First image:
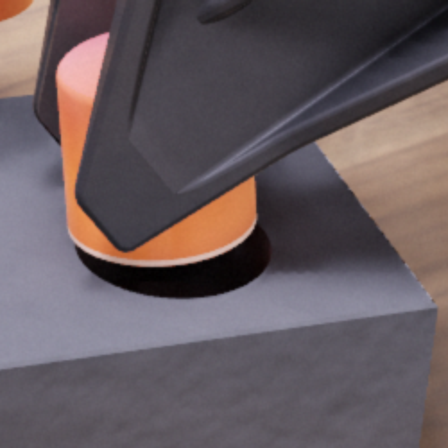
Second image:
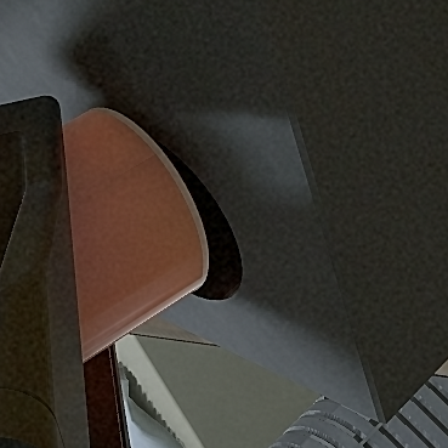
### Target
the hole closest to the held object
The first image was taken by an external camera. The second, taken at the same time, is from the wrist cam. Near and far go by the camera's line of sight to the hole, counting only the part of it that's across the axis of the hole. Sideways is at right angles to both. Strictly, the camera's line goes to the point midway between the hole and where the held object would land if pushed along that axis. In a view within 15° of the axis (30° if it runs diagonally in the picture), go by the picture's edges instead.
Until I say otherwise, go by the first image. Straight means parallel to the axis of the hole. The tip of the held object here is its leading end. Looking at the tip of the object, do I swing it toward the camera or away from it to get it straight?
Away
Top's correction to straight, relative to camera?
3° toward the camera.
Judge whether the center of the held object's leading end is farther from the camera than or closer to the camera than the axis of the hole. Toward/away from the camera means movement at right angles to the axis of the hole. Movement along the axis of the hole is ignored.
farther
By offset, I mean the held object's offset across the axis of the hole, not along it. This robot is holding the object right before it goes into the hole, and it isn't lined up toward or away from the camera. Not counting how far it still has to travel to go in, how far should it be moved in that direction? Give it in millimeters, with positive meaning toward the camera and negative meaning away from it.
+3 mm
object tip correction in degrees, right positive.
-6
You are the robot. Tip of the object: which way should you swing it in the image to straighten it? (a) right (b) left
b
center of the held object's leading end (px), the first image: (162, 221)
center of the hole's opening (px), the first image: (173, 244)
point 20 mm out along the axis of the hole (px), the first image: (181, 123)
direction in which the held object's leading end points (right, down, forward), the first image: [0.03, 0.85, 0.52]
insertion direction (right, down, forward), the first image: [-0.08, 0.82, 0.56]
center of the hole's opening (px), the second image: (162, 213)
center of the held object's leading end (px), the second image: (141, 200)
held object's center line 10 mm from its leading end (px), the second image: (80, 237)
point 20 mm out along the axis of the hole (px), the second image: (51, 305)
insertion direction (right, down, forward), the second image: [0.69, -0.54, 0.48]
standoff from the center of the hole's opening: 2 mm
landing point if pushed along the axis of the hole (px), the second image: (151, 192)
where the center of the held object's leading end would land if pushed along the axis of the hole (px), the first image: (161, 232)
